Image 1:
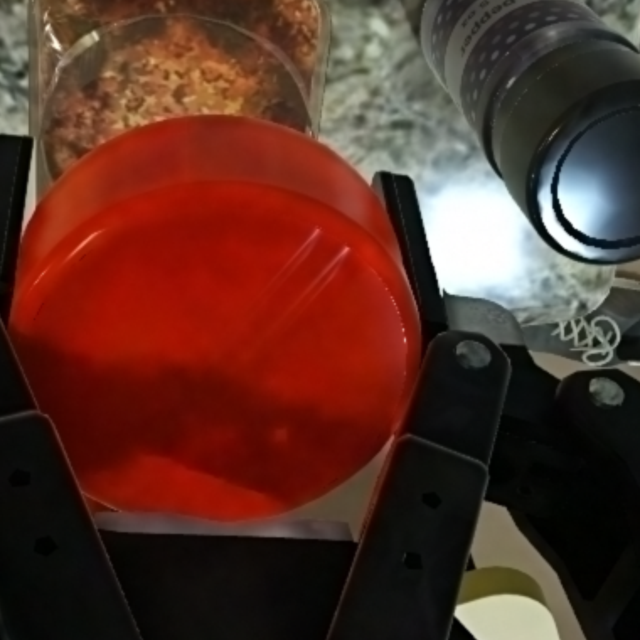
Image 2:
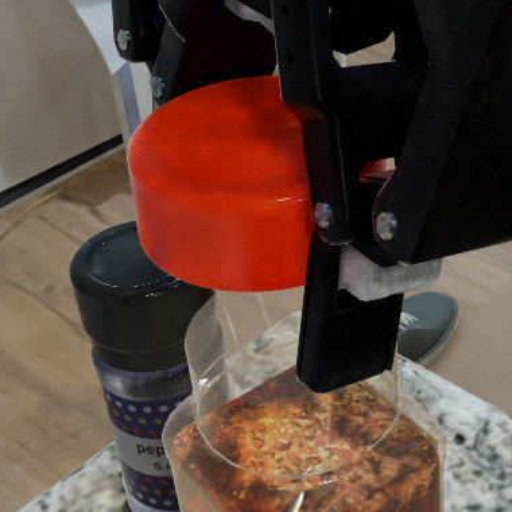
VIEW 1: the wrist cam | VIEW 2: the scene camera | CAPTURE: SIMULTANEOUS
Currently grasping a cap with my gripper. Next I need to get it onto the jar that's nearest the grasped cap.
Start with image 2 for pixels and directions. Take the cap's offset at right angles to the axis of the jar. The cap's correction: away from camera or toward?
Toward the camera.

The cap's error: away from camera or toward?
Away from the camera.

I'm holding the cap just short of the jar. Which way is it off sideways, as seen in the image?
Left.

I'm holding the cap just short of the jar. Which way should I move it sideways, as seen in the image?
Right.
